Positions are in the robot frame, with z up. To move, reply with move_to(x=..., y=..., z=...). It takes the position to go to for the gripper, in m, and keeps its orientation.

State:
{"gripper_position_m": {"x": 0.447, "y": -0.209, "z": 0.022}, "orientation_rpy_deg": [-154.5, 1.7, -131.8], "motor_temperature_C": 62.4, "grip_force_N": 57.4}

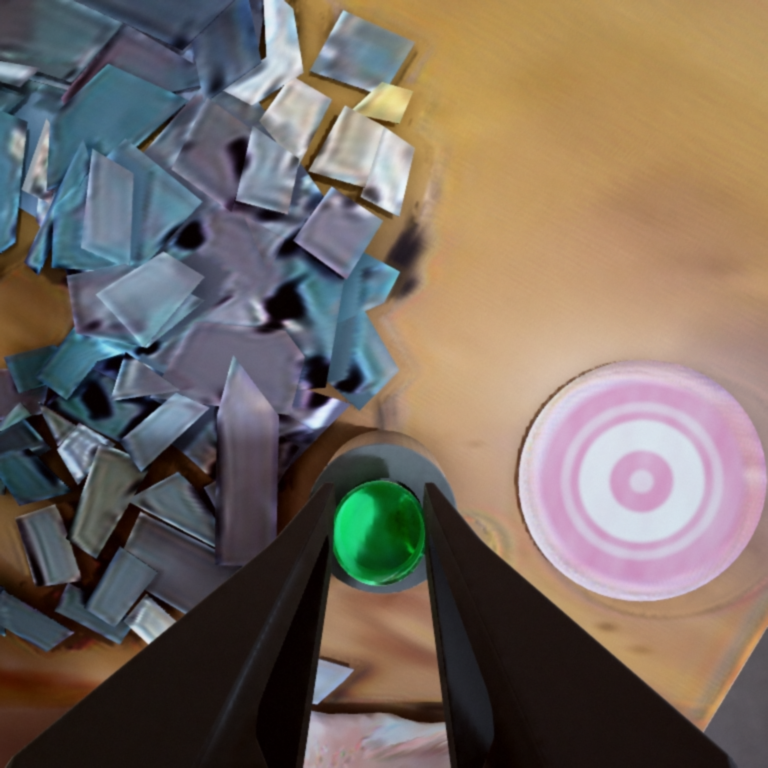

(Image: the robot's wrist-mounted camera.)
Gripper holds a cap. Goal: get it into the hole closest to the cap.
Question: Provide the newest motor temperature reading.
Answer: 62.4 C
